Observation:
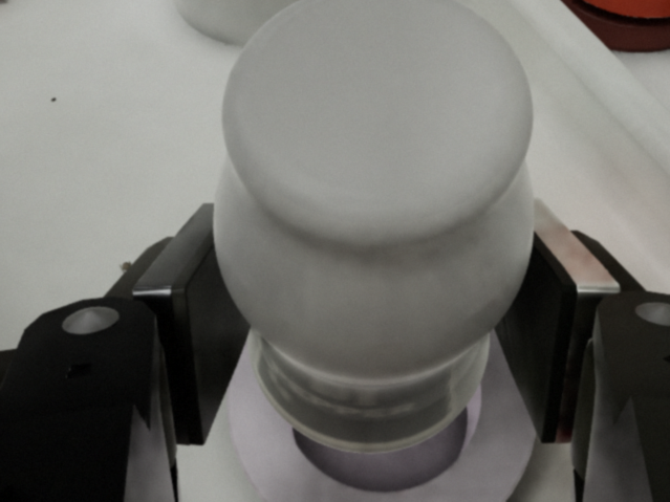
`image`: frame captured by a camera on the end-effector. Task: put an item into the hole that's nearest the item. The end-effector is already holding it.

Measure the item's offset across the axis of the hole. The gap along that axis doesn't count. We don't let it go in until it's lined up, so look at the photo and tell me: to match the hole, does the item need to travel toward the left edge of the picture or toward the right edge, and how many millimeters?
Toward the right edge, 3.0 mm

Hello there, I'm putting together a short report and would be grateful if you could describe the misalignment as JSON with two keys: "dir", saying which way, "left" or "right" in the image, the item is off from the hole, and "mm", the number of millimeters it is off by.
{"dir": "left", "mm": 3.0}

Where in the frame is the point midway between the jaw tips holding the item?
(367, 245)

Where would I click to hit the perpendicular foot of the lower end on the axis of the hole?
(382, 339)

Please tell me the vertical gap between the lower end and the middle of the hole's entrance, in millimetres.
30.5

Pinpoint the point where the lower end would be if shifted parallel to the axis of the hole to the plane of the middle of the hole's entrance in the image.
(367, 377)

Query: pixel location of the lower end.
(367, 329)

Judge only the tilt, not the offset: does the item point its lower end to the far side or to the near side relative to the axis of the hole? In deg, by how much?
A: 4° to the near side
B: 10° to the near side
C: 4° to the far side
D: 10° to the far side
C

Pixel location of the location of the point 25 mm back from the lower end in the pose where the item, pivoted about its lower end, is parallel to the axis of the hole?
(366, 269)

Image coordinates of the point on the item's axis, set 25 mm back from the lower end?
(369, 278)

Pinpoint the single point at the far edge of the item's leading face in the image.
(370, 223)

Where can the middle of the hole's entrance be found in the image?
(380, 385)

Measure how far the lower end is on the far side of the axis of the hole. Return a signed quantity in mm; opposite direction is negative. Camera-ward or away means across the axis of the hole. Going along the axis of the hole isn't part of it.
1.9

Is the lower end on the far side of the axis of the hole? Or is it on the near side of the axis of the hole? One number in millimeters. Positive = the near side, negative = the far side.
-1.9

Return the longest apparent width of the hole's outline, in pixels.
201

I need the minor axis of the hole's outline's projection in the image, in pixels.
196

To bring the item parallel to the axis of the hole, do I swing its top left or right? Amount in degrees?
1° left

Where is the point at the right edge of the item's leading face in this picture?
(487, 333)
